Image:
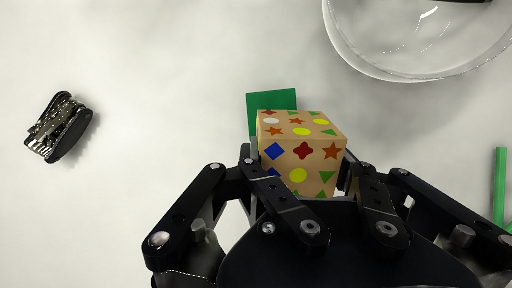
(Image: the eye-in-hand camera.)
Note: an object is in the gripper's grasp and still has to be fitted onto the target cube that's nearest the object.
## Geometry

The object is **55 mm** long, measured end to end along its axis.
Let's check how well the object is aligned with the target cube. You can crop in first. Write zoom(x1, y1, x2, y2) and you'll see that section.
zoom(190, 20, 370, 200)
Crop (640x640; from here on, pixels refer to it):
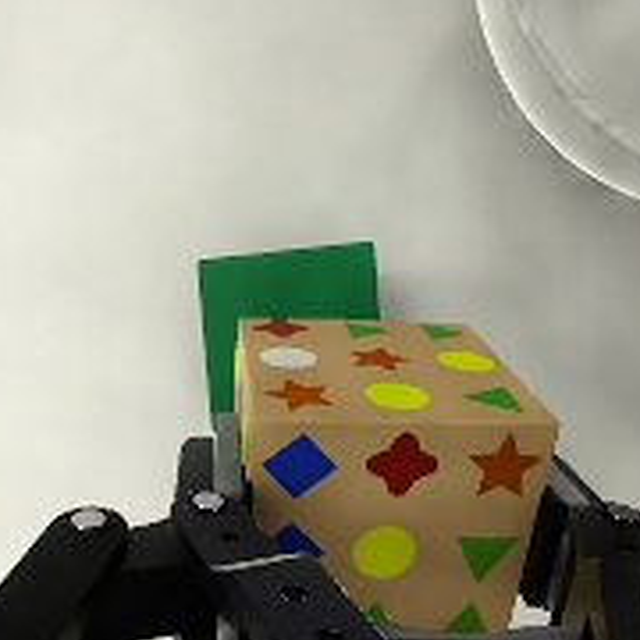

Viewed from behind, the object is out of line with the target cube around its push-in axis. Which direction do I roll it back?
Counterclockwise

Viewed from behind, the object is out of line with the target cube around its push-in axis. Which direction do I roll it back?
Counterclockwise

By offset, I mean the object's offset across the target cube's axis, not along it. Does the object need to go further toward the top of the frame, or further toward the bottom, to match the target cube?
Further toward the top

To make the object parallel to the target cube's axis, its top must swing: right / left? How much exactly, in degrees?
Left, 7 deg

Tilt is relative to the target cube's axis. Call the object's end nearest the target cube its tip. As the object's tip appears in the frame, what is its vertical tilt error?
Tip tilted up

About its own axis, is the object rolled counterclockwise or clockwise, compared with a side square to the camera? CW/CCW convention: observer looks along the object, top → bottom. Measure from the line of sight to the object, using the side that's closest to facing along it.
Clockwise

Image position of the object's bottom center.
[342, 421]

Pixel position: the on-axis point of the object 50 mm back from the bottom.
[381, 536]

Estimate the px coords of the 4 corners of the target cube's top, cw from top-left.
[195, 258], [375, 238], [389, 420], [211, 435]

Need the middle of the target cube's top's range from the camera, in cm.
20.8 cm

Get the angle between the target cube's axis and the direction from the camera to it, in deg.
4 deg

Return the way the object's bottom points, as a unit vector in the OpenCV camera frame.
[-0.02, -0.46, 0.89]

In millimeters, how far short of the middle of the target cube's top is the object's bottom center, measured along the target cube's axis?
Unclear from nearly end-on: roughly 13 to 35 mm. A side view would help.

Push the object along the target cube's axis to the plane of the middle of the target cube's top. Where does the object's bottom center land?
[340, 417]

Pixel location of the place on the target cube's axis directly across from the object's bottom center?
[288, 335]
